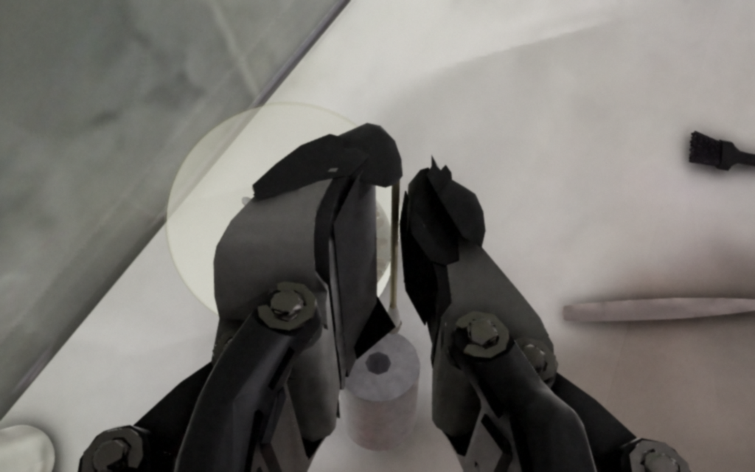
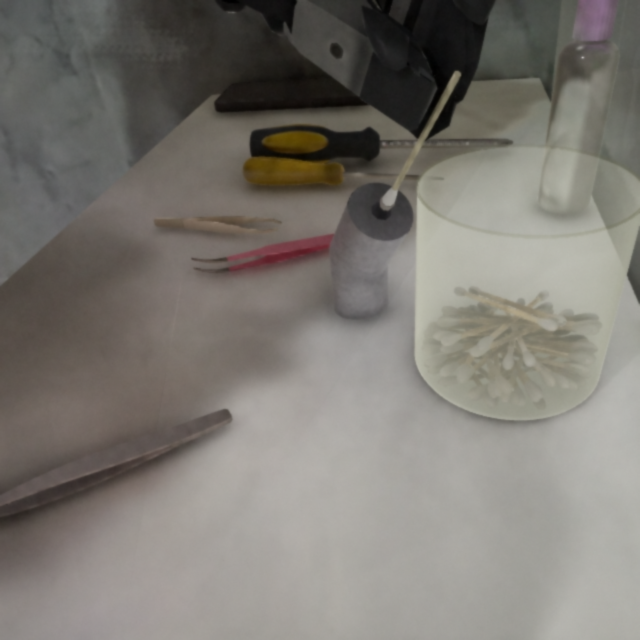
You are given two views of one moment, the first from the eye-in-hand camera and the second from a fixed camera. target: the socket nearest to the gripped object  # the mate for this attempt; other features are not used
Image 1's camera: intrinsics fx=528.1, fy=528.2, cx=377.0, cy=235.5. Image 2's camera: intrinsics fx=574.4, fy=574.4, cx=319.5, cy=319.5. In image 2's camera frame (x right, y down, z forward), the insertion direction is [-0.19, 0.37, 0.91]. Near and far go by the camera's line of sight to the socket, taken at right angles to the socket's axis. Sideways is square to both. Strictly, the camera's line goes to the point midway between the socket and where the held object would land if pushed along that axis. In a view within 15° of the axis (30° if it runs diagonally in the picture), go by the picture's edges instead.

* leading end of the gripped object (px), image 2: [384, 207]
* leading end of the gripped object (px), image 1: [392, 331]
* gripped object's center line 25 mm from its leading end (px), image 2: [405, 168]
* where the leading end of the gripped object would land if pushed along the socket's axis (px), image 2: [375, 223]
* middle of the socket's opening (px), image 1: [378, 363]
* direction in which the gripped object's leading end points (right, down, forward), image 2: [-0.19, 0.36, 0.91]
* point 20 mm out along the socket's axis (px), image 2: [396, 182]
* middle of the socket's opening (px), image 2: [381, 211]

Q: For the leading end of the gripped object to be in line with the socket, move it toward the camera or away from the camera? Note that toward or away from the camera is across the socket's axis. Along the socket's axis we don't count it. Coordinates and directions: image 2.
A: away

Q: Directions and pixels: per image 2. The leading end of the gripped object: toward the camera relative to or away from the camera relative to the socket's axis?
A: toward
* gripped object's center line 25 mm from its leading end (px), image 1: [393, 280]
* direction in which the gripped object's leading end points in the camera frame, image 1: [0.01, 0.72, 0.70]
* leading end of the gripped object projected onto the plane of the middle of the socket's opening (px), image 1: [392, 351]
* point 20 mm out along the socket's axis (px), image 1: [377, 328]
